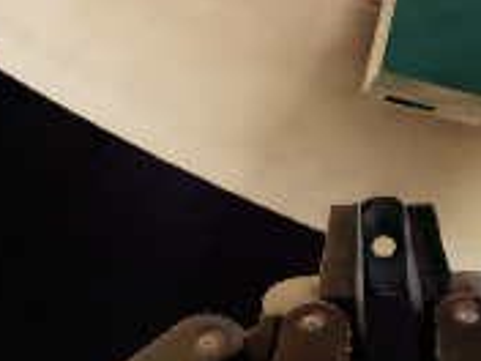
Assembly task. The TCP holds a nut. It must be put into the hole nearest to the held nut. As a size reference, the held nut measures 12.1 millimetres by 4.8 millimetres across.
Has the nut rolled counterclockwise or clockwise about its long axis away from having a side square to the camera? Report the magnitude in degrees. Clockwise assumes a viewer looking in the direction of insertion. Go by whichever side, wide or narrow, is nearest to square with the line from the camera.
Can't tell exactly from this view: probably between 8.0° clockwise and 19.0° counterclockwise. A closer look or another angle would help.
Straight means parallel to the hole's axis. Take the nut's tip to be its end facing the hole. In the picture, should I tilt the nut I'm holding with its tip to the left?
No
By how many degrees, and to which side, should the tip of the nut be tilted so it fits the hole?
14.7° to the right
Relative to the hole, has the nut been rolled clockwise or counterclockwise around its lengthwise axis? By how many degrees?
Hard to tell from this view: probably between 4.0° clockwise and 24.0° counterclockwise. A closer look or another angle would help.
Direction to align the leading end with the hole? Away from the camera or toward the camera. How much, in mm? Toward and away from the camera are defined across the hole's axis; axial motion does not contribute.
Hard to tell from this view: probably between 13.0 mm toward and 0.0 mm. I'd look again from closer, or from another side.
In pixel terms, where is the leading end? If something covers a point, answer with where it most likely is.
(381, 197)
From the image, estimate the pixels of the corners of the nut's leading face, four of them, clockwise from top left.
(360, 197), (401, 195), (402, 196), (363, 198)
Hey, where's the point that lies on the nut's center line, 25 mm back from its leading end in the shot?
(386, 292)
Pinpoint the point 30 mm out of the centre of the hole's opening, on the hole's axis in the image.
(386, 216)
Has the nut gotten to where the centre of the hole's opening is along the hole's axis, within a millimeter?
No
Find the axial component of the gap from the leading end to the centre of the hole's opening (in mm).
25.3 mm
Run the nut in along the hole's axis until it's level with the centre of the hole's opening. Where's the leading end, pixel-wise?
(401, 104)
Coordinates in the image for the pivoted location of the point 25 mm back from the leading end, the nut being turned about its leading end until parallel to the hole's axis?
(361, 290)
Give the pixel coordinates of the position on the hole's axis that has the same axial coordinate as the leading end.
(390, 198)
